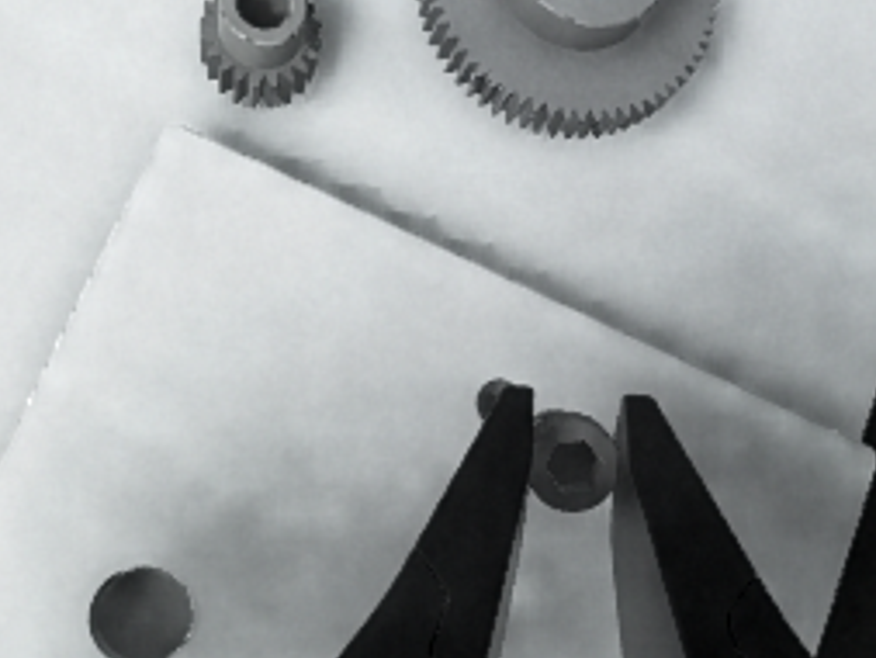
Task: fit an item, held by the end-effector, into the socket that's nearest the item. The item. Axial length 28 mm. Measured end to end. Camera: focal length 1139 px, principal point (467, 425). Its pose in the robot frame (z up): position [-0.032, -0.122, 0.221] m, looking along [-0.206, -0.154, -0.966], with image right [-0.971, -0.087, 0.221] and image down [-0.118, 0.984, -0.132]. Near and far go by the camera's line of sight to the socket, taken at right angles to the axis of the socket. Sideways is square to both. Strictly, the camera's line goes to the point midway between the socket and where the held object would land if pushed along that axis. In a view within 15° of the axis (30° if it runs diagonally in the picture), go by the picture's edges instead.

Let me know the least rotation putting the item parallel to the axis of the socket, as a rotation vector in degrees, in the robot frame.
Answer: [17, -10, 0]

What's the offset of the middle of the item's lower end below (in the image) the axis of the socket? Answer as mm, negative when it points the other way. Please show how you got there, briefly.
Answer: Leading end at (553, 433), socket at (500, 403)
Gap along the axis ≈ 30.4 mm
Pushed straight in, it lands at (504, 454)
Its miss has a component of 46.9 px toward the bottom of the picture
Scale that way ≈ 5.43 px/mm
Offset = 46.9 / 5.43 = 8.6 mm
Answer: 8.6

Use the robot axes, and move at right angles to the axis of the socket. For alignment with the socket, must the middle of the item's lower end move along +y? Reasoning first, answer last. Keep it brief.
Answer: Move toward the bottom of the picture ≈ -8.6 mm, along [-0.55, 0.84, 0.00]
Move to the far side ≈ 3.9 mm, along [-0.84, -0.55, 0.00]
y: -8.6 × 0.84 + 3.9 × -0.55 = -9.4 mm
Answer: no

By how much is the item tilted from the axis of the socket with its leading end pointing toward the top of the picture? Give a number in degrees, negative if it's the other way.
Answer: 9

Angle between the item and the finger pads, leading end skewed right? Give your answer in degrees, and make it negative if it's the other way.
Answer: -3

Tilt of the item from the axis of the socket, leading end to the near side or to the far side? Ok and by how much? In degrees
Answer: 18° to the far side

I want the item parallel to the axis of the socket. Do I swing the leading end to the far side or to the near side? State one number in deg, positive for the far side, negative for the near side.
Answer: -18

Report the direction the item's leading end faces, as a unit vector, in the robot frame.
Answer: [-0.16, -0.30, -0.94]

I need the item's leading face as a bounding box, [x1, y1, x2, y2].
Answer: [527, 407, 578, 458]

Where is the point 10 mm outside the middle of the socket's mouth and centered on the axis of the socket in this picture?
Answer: (515, 394)

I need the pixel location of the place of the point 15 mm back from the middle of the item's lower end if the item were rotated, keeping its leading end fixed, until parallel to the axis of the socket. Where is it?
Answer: (583, 420)

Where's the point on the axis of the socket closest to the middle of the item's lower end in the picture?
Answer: (548, 374)

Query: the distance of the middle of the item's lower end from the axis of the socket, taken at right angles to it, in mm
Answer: 9.5
